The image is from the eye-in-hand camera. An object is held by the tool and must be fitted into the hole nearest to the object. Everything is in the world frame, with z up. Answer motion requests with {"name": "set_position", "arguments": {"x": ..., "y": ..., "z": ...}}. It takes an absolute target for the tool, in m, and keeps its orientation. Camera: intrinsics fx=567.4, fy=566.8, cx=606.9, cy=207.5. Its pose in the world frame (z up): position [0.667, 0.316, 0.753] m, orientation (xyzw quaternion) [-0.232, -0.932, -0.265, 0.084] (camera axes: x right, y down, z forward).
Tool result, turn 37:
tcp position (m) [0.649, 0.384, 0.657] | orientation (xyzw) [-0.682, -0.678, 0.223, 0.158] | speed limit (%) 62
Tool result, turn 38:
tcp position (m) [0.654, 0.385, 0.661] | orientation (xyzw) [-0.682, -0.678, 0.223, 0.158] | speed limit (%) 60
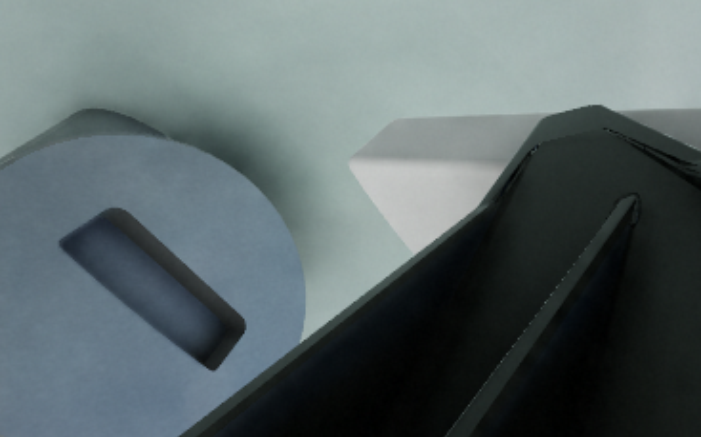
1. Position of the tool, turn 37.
[0.649, 0.384, 0.657]
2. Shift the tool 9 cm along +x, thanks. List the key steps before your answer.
Now at [0.654, 0.385, 0.661]
Move by [0.090, 0.000, 0.000]
x: 0.654 + 0.090 = 0.744
y: 0.385 + 0.000 = 0.385
z: 0.661 + 0.000 = 0.661
Final answer: {"name": "set_position", "arguments": {"x": 0.744, "y": 0.385, "z": 0.661}}
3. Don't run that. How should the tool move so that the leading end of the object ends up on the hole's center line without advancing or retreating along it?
{"name": "set_position", "arguments": {"x": 0.655, "y": 0.382, "z": 0.664}}
